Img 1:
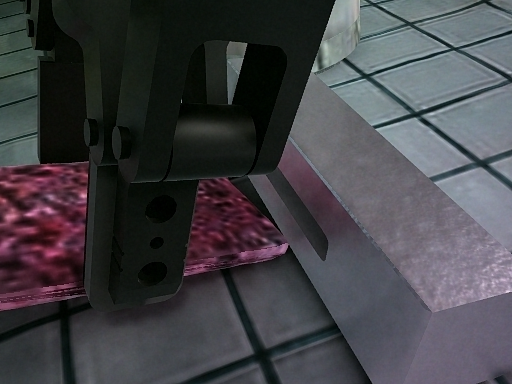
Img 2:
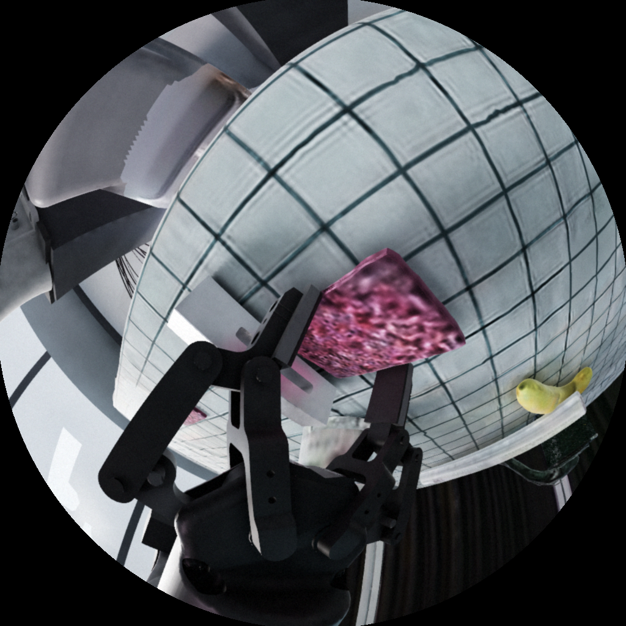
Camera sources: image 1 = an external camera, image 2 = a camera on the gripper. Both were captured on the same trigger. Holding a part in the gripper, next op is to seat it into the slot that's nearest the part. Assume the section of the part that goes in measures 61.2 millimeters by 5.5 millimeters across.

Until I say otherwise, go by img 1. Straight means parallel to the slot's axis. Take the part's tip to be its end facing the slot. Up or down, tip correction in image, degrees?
Up 2°
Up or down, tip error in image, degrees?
Down 2°
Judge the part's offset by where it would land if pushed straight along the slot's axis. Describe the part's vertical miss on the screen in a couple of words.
Too far down
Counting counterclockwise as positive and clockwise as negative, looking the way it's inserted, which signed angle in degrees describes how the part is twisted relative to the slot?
4°
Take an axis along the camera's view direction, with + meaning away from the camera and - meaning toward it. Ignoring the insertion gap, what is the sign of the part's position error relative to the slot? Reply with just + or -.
+
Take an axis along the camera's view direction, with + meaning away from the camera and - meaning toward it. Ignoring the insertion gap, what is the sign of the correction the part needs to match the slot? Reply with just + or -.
-
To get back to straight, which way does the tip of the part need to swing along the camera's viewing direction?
Toward the camera
